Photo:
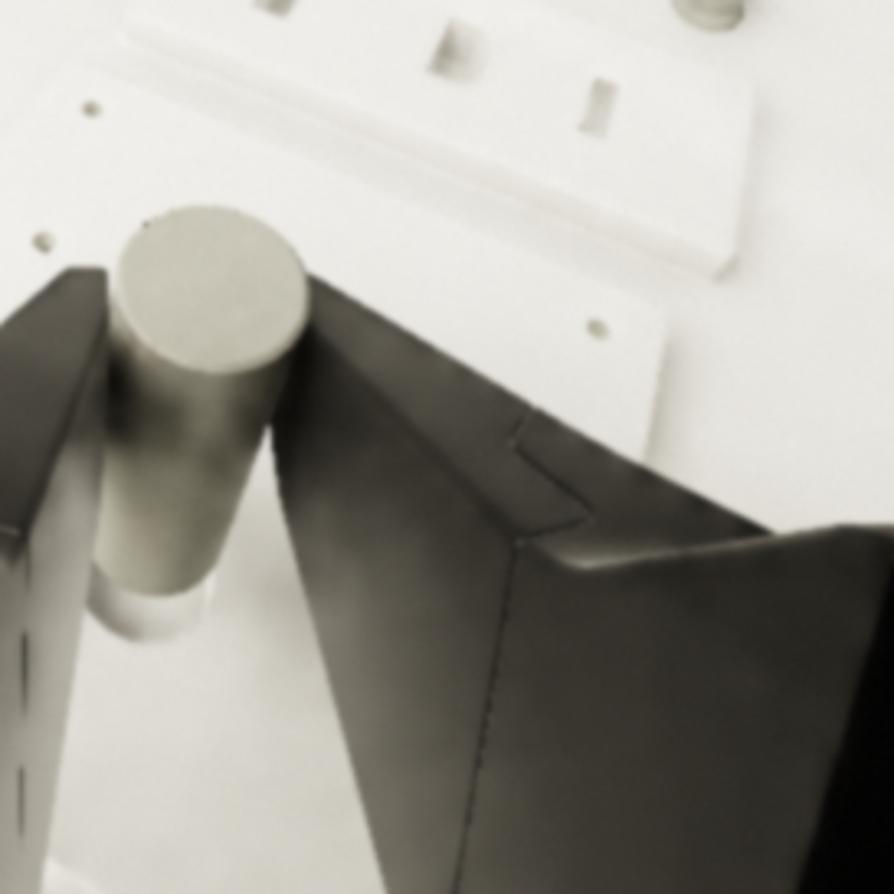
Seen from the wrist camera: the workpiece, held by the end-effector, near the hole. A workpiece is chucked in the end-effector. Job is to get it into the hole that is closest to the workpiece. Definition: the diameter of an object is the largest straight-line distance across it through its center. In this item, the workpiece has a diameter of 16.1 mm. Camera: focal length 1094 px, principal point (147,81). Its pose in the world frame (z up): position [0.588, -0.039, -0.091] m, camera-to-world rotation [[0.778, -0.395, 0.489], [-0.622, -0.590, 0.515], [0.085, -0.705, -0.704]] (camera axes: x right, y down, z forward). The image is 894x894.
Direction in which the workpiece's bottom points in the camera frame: [-0.09, 0.69, 0.72]

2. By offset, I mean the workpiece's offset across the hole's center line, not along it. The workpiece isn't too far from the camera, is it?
No, it isn't.

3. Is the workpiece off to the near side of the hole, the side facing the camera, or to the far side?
near
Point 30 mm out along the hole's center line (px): (169,460)
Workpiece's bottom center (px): (154,525)

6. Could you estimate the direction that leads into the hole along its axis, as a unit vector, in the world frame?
[0.00, 0.00, -1.00]

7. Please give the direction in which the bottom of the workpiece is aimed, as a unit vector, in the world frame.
[0.00, 0.02, -1.00]

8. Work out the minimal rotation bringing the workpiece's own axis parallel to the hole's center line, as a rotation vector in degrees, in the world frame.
[-1, 0, 0]
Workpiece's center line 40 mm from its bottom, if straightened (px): (195,334)
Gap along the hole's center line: 18.3 mm

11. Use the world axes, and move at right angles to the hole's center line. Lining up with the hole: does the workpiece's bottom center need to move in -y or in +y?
+y
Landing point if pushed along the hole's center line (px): (141,586)
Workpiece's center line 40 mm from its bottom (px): (199,341)
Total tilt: 1 degree
